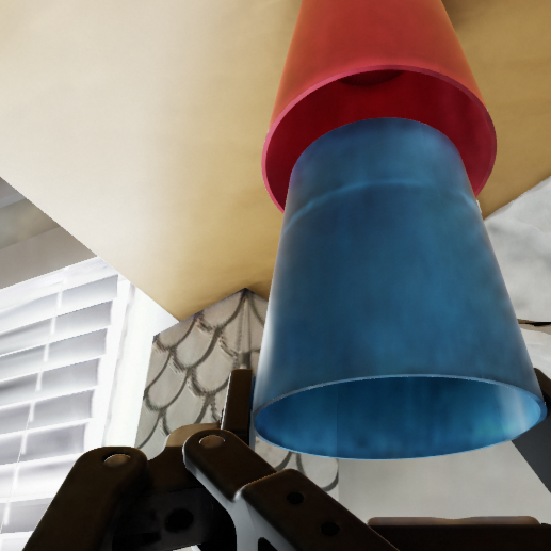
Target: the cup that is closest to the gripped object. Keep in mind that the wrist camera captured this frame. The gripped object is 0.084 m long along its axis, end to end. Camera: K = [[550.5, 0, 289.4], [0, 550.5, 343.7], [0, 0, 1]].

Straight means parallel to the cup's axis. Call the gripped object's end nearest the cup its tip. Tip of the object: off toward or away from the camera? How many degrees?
Toward, 4.0°

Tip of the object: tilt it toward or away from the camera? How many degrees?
Away, 4.0°

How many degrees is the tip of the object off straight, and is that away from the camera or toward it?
4.0°, toward the camera

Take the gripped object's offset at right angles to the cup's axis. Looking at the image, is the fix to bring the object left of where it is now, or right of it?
The fix is to bring it right.

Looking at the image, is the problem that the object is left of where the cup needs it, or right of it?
It's left of it.

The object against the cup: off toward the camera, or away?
away

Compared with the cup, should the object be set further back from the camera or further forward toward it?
Further forward
